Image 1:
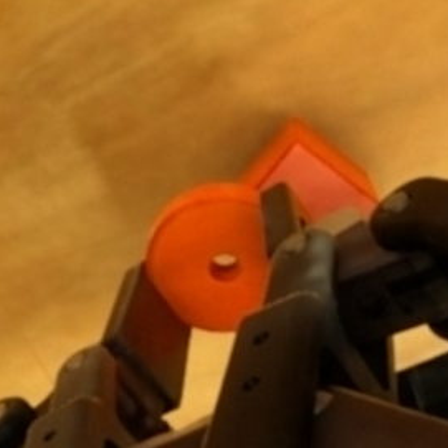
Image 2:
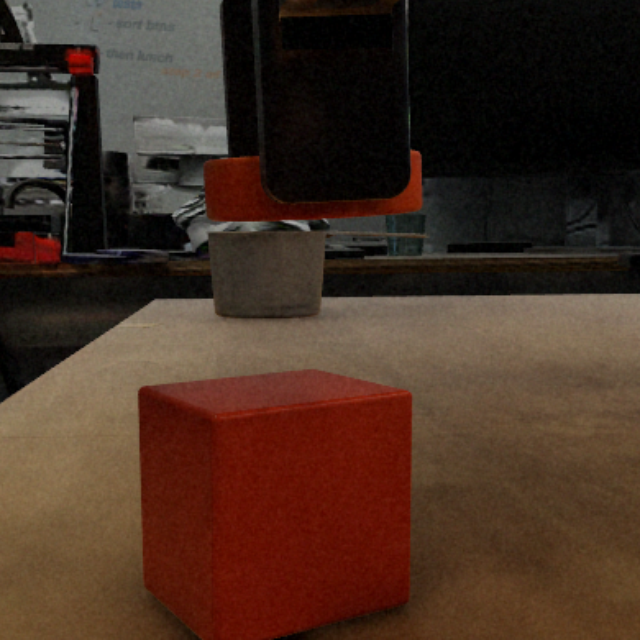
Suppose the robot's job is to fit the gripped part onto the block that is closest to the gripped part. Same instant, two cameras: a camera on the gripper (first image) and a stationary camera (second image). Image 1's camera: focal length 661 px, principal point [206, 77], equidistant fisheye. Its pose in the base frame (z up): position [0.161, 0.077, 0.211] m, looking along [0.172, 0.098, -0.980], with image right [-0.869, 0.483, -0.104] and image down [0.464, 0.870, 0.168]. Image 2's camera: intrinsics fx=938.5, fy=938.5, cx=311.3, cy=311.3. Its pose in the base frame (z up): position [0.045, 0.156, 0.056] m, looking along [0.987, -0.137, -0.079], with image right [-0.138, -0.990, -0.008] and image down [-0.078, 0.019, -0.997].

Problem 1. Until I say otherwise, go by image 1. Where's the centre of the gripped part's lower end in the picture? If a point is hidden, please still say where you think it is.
[223, 251]
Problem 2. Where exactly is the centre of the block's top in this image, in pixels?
[309, 210]
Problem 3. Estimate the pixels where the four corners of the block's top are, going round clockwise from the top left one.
[296, 138], [384, 207], [320, 276], [233, 212]
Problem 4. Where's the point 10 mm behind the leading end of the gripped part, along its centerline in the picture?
[222, 269]
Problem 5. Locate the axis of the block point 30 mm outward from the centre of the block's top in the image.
[314, 254]
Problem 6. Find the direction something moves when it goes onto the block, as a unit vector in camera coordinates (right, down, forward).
[0.10, -0.17, 0.98]
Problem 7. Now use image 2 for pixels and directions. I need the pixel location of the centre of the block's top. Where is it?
[271, 386]
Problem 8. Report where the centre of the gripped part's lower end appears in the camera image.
[314, 215]
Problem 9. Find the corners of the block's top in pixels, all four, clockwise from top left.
[135, 384], [315, 367], [415, 389], [213, 412]
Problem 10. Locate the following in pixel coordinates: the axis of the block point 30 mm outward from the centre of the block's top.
[269, 187]
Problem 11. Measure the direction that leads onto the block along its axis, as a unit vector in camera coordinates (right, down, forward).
[0.01, 1.00, 0.08]
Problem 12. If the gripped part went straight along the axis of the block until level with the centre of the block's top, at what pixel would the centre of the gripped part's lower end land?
[315, 366]
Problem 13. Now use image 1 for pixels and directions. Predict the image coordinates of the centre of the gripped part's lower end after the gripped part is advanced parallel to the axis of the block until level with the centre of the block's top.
[230, 213]
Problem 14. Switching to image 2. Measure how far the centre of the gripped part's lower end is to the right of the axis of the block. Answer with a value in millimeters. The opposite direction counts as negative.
+7.1
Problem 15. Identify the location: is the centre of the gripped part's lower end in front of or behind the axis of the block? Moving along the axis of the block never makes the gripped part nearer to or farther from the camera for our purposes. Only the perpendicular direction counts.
behind
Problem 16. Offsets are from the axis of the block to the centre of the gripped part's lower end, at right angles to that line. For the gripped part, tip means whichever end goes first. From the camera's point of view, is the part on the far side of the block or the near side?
The far side
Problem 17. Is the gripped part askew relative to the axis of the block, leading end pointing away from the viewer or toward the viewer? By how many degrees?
3 deg away
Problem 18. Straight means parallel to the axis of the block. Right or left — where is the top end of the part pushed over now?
It is pushed over to the left.
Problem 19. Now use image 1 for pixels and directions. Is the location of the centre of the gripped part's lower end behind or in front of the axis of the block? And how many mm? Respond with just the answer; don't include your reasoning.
1.7 mm behind
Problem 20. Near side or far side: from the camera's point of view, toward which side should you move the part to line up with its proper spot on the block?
Near side
